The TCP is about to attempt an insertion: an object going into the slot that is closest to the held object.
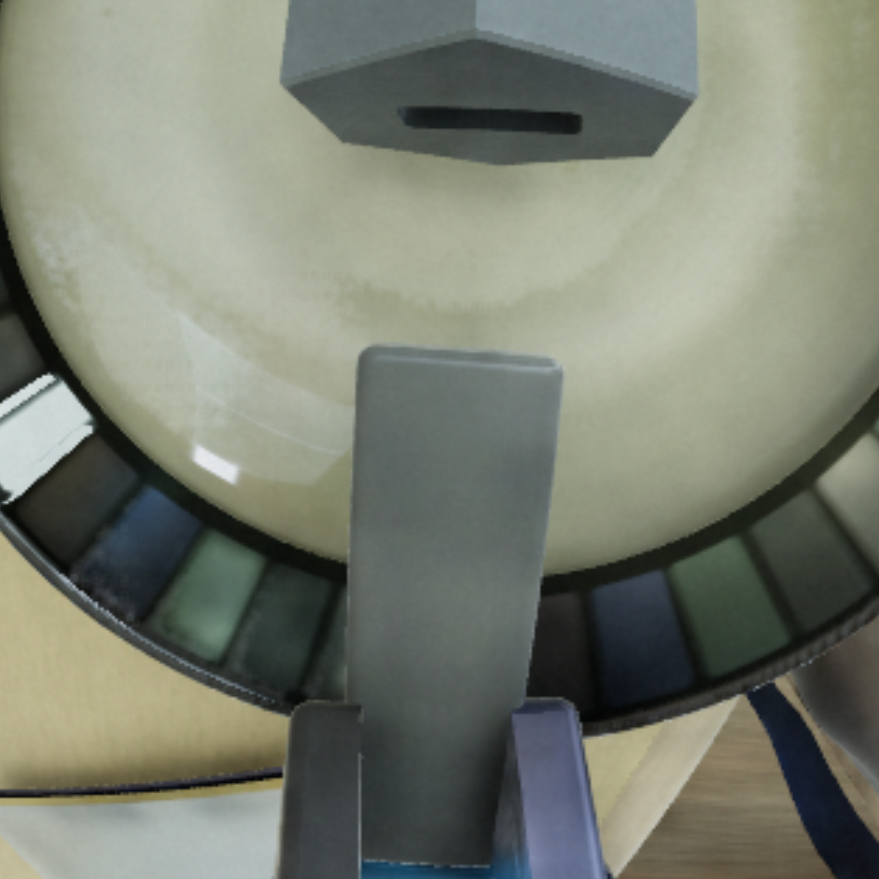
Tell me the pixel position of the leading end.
(461, 349)

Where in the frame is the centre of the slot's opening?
(491, 120)

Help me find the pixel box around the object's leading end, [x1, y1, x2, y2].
[355, 338, 569, 361]

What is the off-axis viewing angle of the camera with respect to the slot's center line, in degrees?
73 degrees

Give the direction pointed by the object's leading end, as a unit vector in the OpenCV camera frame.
[0.07, -0.98, -0.16]

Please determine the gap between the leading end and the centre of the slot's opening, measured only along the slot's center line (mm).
23.6 mm

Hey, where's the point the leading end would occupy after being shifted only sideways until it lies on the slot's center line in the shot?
(478, 346)

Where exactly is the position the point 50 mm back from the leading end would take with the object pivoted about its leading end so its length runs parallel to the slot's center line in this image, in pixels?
(430, 805)

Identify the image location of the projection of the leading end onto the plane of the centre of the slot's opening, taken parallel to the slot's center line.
(476, 93)

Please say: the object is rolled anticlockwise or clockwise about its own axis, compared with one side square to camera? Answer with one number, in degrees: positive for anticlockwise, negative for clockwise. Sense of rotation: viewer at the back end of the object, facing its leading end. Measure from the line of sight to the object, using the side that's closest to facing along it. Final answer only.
-2

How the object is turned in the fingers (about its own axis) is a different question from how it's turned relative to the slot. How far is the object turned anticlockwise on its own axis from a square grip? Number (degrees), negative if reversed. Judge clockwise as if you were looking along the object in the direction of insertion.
5

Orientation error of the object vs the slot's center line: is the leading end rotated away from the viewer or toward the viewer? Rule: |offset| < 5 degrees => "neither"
neither

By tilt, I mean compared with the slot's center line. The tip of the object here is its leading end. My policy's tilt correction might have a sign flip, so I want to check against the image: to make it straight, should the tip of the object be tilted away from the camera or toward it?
The tip should be tilted away from the camera.

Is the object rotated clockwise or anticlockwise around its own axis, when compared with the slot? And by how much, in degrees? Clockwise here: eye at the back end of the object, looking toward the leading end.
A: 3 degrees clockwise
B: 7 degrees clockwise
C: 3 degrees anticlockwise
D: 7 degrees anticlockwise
B

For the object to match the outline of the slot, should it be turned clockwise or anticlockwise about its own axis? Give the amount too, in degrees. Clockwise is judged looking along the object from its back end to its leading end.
anticlockwise, 7 degrees

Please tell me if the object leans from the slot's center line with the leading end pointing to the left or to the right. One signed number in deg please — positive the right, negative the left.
1

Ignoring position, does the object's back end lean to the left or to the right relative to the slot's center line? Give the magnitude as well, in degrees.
left, 1 degree

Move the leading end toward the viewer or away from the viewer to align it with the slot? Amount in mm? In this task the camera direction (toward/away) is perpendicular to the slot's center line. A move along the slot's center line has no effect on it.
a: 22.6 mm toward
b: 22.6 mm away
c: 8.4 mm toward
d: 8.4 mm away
d

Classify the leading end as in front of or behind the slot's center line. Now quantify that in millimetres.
in front, 8.4 mm

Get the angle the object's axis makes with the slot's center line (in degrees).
3 degrees
